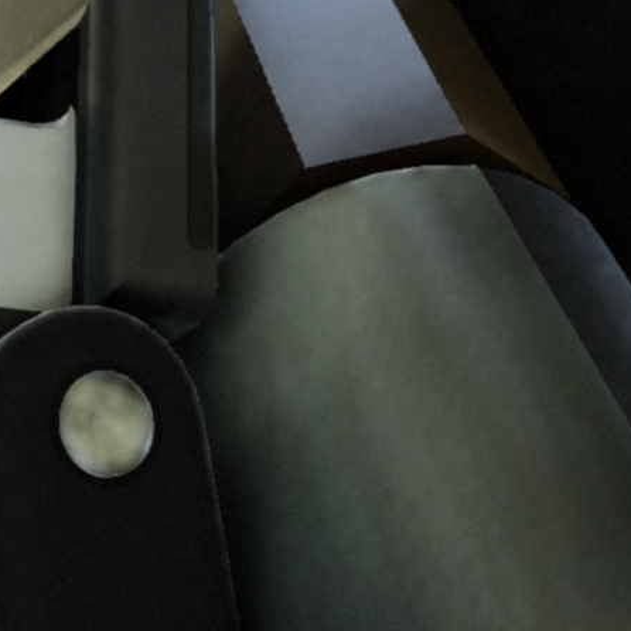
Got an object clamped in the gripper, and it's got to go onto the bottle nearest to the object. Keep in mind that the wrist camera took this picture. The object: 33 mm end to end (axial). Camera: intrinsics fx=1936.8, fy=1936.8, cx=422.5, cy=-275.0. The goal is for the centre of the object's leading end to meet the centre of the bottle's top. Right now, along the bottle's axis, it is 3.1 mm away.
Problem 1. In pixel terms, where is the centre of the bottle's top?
(389, 305)
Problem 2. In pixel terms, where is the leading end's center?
(371, 359)
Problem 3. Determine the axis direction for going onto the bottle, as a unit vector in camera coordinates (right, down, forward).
[-0.31, -0.42, 0.85]
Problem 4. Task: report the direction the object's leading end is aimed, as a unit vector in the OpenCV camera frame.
[-0.35, -0.45, 0.82]
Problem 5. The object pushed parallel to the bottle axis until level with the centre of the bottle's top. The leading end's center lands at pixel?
(356, 323)
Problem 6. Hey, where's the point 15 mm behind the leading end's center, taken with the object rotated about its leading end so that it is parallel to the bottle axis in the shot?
(453, 555)
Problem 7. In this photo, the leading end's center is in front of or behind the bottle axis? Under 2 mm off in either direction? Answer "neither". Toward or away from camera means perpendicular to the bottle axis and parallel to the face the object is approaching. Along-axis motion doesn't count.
neither
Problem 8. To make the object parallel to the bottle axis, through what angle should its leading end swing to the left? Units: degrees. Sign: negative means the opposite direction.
-1
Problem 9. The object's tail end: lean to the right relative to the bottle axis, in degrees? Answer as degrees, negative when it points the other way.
1
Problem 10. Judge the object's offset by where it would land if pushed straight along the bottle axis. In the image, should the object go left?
No
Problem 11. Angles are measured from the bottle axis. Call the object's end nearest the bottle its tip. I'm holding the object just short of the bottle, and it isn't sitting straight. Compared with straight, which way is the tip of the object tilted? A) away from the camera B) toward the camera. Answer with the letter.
B
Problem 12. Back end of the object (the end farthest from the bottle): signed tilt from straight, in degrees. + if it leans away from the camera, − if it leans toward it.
3°
